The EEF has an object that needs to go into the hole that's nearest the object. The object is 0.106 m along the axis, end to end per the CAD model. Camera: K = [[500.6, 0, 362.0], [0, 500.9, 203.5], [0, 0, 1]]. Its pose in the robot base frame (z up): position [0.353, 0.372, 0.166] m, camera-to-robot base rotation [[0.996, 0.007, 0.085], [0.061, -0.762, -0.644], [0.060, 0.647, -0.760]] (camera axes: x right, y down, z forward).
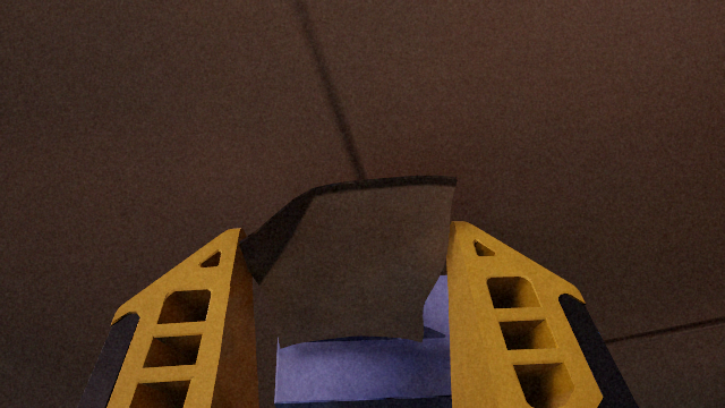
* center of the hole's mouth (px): (376, 332)
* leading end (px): (351, 340)
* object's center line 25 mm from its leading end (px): (351, 316)
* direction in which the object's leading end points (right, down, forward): [-0.03, 0.57, 0.82]
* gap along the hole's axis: 5 mm
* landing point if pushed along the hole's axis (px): (350, 345)
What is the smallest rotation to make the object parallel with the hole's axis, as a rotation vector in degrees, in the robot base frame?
[0, 0, -1]
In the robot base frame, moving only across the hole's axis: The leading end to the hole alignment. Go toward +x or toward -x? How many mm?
11 mm +x
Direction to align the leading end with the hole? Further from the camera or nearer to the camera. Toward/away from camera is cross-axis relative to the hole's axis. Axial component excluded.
further
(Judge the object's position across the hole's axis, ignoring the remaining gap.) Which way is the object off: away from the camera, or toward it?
toward
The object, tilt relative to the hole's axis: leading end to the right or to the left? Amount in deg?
1° right
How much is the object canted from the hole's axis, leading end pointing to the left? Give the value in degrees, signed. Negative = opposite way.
-1
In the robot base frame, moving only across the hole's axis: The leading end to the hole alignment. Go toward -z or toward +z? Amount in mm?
5 mm -z
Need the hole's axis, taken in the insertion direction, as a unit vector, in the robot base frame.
[0.03, -0.97, -0.25]
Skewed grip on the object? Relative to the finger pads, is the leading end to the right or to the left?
left
